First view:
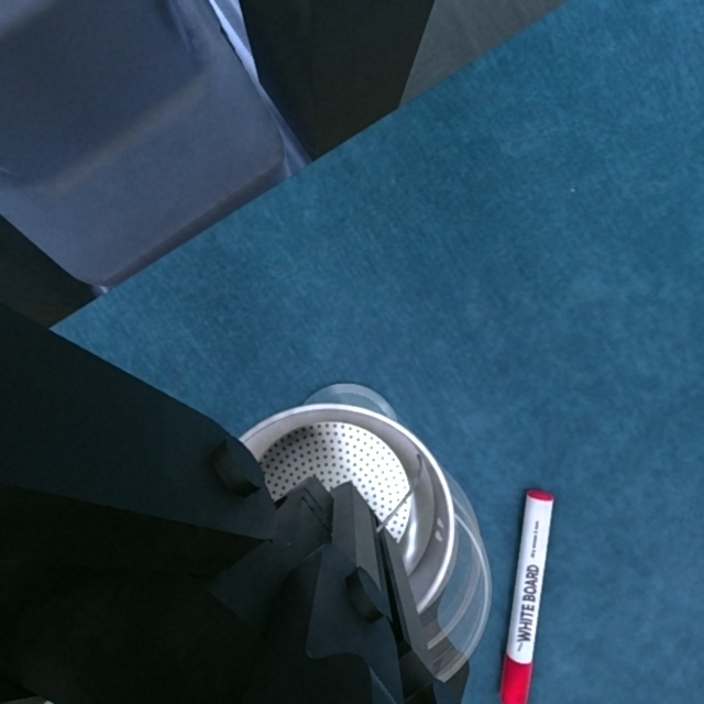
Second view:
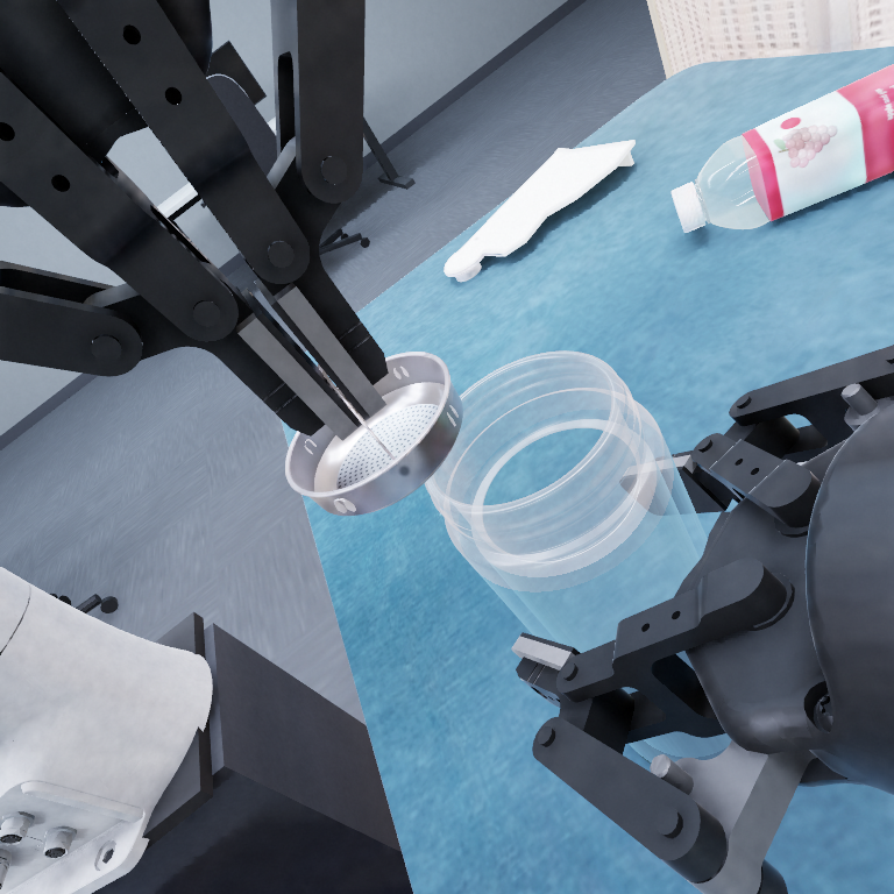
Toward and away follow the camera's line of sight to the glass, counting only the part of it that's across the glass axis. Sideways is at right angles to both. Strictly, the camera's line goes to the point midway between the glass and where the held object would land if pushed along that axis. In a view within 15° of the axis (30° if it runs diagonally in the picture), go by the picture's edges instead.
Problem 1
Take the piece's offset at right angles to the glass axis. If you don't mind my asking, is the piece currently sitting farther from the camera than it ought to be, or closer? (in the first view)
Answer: closer
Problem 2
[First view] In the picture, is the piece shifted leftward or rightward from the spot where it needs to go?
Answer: It's shifted leftward.
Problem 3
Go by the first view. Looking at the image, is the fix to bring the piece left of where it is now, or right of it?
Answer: The fix is to bring it right.
